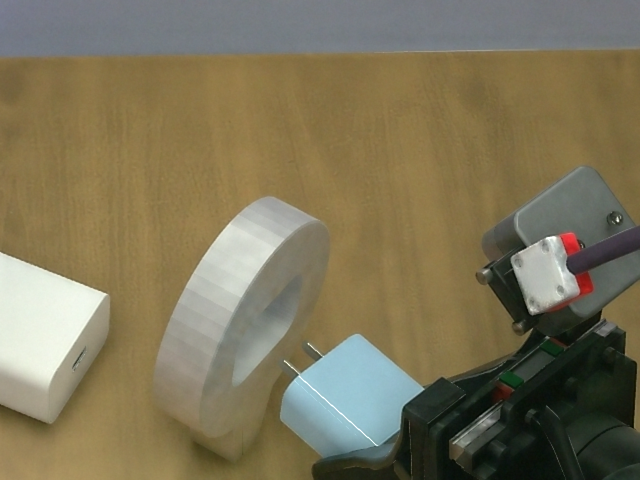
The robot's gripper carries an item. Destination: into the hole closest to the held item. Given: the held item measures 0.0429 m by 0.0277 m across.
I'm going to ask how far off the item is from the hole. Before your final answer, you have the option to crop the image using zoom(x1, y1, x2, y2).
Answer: zoom(190, 190, 480, 480)
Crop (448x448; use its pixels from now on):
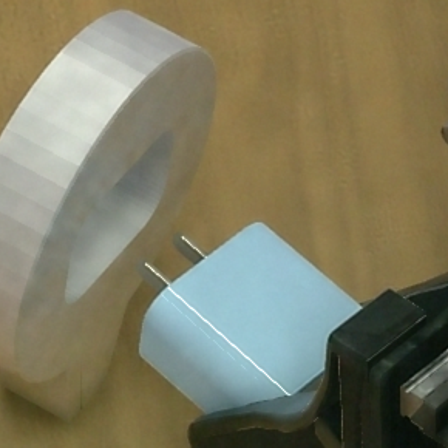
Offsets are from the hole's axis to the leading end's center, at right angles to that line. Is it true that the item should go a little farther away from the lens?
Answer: No
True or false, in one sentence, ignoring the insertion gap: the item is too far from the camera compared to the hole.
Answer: True, it is too far from the camera.
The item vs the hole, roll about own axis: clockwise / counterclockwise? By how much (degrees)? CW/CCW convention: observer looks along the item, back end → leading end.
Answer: Counterclockwise, 6 deg
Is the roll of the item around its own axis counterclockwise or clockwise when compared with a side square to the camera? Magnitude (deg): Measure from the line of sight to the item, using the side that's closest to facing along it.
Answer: Clockwise, 31 deg
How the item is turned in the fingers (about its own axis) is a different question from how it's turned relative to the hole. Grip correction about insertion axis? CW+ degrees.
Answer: +2°
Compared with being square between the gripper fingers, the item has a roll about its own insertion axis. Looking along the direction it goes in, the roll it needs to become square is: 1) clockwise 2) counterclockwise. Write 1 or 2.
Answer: 1
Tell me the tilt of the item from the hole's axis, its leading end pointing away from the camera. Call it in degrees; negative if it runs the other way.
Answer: 6
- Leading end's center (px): (156, 249)
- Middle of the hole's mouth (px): (119, 216)
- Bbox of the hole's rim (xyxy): [65, 131, 173, 303]
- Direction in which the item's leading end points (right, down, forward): [-0.71, -0.59, 0.40]
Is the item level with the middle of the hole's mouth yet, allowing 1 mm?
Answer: No
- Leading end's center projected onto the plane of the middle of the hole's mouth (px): (121, 231)
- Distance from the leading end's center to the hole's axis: 7.7 mm
